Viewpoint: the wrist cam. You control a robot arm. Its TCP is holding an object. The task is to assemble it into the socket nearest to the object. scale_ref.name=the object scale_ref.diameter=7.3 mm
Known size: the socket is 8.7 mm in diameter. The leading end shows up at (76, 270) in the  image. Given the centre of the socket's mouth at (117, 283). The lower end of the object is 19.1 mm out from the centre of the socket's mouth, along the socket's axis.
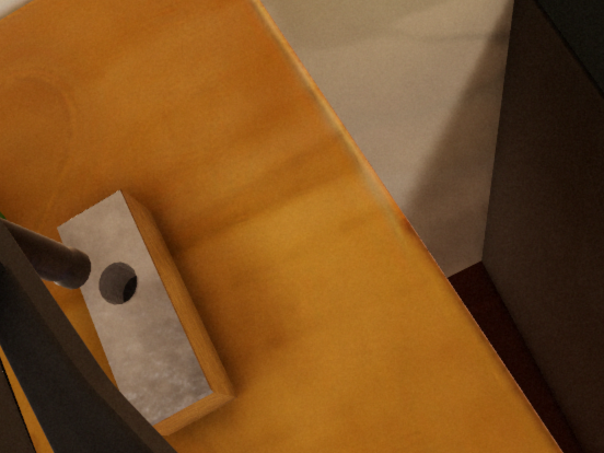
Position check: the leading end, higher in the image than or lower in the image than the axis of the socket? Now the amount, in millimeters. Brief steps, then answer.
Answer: Leading end at (76, 270), socket at (117, 283)
Gap along the axis ≈ 19.1 mm
Pushed straight in, it lands at (115, 288)
Its miss has a component of 5.6 px toward the bottom of the picture
Scale that way ≈ 4.91 px/mm
Offset = 5.6 / 4.91 = 1.1 mm
So: lower, 1.1 mm
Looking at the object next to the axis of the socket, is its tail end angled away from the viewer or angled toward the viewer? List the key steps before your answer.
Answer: Leading end at (76, 270)
10 mm back along its center line: (47, 259)
If it were straight, that would be at (52, 259)
The difference has a component of 4.9 px away from the viewer
At about 4.83 px/mm, that's 4.9 / 4.83 = 1.0 mm
Its tail end leans asin(1.0 / 10) = 6° that way, so its leading end points toward the viewer
So: away
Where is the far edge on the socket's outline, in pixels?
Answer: (100, 275)
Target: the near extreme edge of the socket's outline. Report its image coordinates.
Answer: (135, 291)
